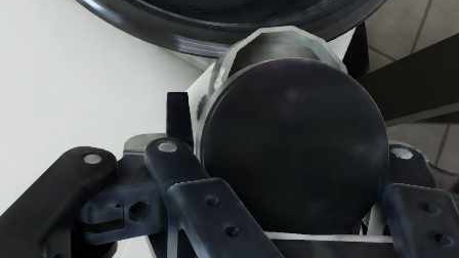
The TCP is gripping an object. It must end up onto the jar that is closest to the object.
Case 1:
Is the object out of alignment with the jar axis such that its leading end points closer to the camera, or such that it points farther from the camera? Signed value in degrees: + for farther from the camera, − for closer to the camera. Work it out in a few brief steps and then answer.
Leading end at (282, 146)
10 mm back along its center line: (294, 153)
If it were straight, that would be at (299, 142)
The difference has a component of 7.7 px closer to the camera
At about 3.98 px/mm, that's 7.7 / 3.98 = 1.9 mm
Its tail end leans asin(1.9 / 10) = 11° that way, so its leading end points farther from the camera
Answer: +11

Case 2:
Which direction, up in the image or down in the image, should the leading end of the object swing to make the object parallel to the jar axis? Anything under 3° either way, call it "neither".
Down

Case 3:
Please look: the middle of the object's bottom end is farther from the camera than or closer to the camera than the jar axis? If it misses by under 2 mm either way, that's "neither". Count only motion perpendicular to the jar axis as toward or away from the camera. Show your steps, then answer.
Leading end at (282, 146), jar at (288, 90)
Gap along the axis ≈ 9.1 mm
Pushed straight on, it lands at (269, 149)
Its miss has a component of 41.0 px closer to the camera
Scale that way ≈ 3.39 px/mm
Offset = 41.0 / 3.39 = 12.1 mm
Answer: Closer

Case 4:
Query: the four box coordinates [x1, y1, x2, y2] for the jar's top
[222, 26, 352, 158]

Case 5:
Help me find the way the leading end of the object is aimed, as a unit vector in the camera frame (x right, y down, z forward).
[-0.01, 0.00, 1.00]
